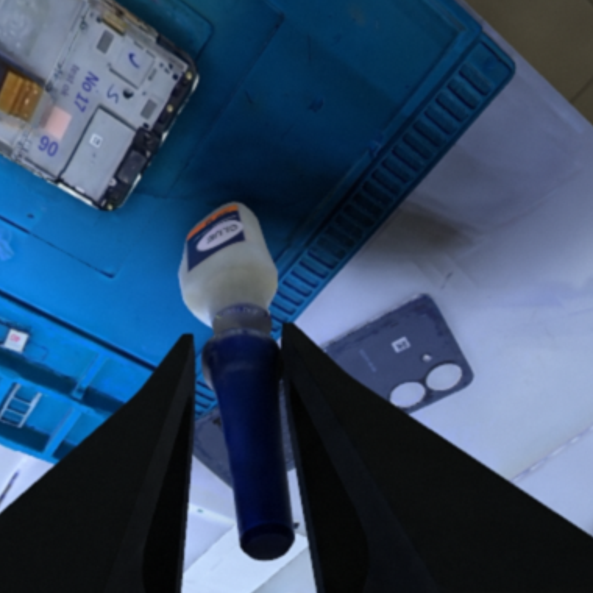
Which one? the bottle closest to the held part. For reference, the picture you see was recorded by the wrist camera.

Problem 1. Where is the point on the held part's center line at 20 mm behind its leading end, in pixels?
[249, 413]
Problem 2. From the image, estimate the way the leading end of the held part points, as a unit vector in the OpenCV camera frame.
[-0.05, -0.40, 0.91]
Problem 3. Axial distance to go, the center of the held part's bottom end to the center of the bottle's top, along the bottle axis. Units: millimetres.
7.2 mm
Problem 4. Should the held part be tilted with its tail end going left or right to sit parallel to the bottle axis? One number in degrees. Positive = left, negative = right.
1.1
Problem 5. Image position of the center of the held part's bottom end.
[240, 356]
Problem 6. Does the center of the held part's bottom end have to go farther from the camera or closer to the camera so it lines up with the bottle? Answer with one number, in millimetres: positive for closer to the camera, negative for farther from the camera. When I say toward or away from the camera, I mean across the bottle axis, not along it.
4.6
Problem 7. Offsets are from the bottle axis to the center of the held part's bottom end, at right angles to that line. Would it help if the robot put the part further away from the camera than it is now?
No
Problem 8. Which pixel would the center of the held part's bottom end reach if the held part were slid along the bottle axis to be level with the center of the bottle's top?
[238, 340]
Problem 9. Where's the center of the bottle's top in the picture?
[242, 327]
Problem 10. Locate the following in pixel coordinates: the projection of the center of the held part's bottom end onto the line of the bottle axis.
[244, 342]
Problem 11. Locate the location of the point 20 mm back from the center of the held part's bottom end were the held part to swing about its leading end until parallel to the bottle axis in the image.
[248, 413]
